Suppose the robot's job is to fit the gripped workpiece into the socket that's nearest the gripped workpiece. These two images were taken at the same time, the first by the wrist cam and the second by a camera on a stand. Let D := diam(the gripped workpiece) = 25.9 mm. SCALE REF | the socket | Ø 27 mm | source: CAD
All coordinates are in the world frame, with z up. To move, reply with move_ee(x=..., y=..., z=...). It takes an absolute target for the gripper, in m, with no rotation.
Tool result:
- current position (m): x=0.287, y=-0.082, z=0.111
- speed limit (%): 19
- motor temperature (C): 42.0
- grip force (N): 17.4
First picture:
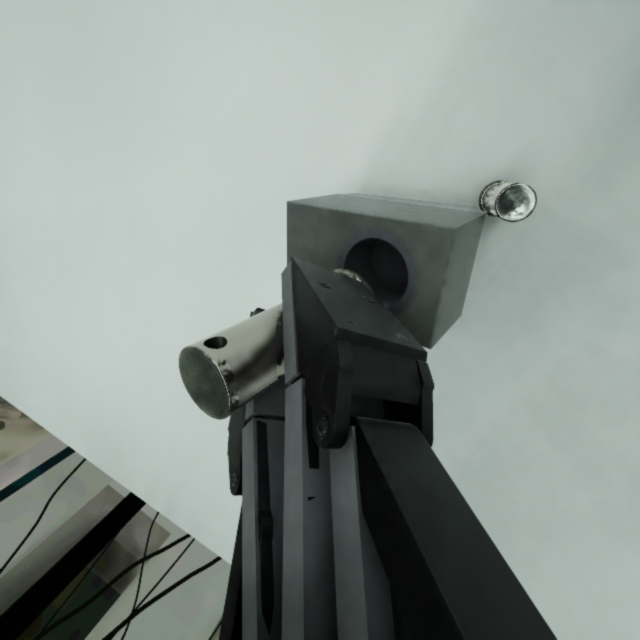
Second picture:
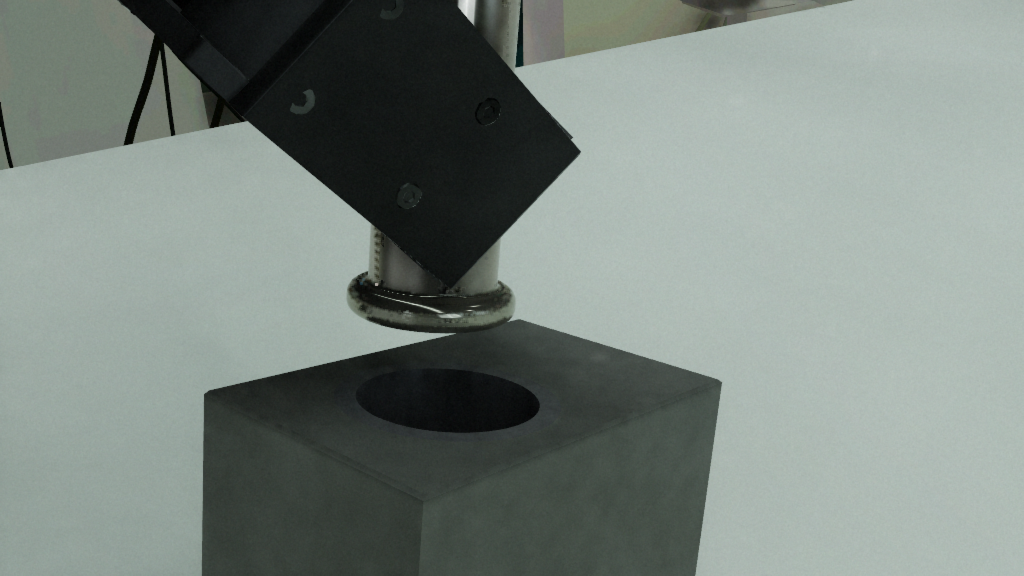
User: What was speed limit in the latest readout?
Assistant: 19%
